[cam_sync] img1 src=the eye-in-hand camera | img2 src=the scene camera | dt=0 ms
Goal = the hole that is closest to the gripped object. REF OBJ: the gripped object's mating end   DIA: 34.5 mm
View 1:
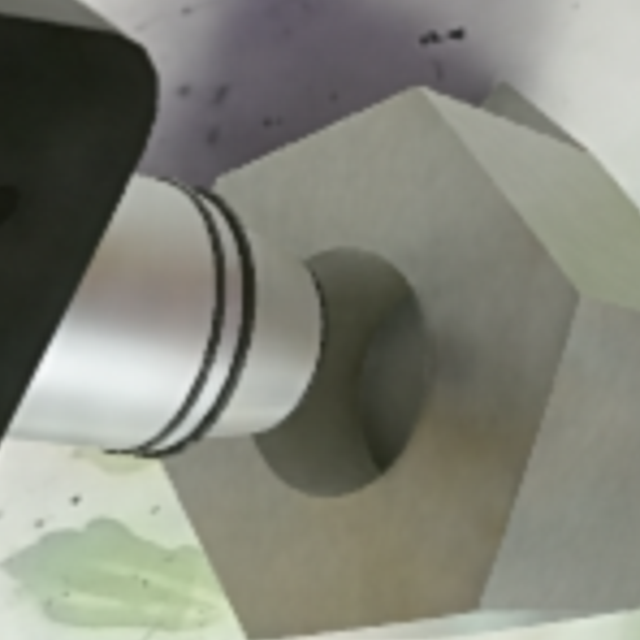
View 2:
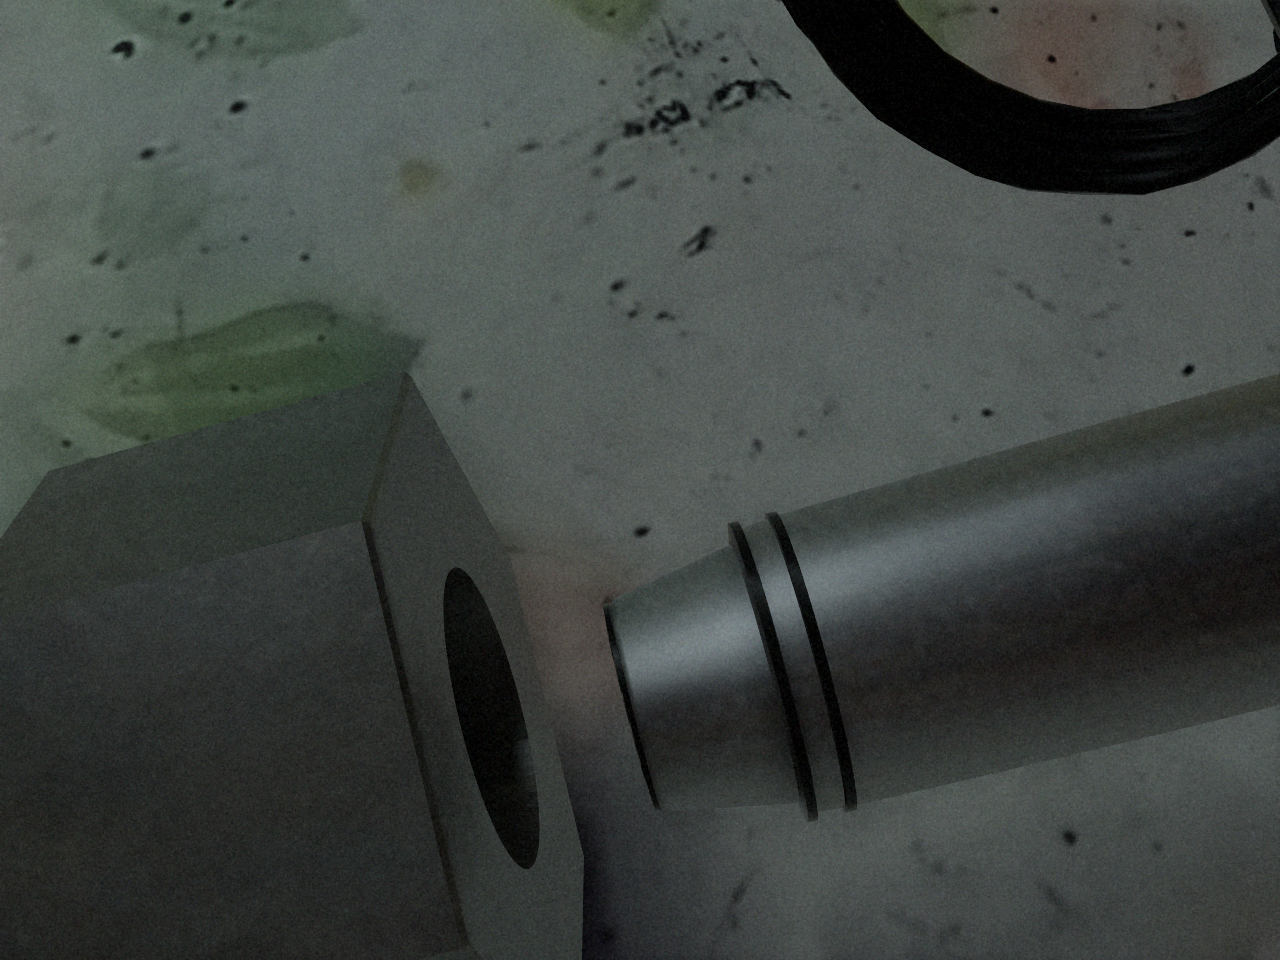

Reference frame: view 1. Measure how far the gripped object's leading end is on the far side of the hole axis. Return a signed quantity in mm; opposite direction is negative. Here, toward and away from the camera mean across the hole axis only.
-2
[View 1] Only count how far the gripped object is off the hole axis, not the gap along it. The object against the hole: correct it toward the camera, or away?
away
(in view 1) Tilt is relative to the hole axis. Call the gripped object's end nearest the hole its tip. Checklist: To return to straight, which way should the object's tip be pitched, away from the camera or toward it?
The tip should be pitched 6° away from the camera.
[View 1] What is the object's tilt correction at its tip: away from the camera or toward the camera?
The tip needs 6° away from the camera.
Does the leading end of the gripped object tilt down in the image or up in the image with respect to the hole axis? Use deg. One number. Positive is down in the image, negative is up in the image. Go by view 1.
1
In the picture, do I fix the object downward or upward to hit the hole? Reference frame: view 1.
Fix it downward in the picture.
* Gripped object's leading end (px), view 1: [268, 341]
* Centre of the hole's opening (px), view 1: [332, 371]
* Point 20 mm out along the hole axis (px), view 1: [228, 354]
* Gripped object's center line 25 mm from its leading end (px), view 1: [110, 310]
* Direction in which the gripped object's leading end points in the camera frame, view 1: [0.86, 0.18, 0.48]
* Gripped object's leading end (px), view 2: [628, 707]
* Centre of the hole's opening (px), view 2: [493, 716]
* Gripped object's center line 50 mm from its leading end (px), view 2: [1057, 595]
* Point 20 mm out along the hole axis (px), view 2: [661, 672]
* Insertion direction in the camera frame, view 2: [-0.96, 0.26, 0.09]
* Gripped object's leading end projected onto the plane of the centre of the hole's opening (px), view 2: [496, 741]
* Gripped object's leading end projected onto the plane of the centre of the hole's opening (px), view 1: [346, 355]
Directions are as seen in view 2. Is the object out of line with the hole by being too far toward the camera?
Yes
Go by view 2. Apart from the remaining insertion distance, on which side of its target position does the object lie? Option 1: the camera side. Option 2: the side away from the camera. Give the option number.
1
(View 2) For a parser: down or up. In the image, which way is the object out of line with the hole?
down
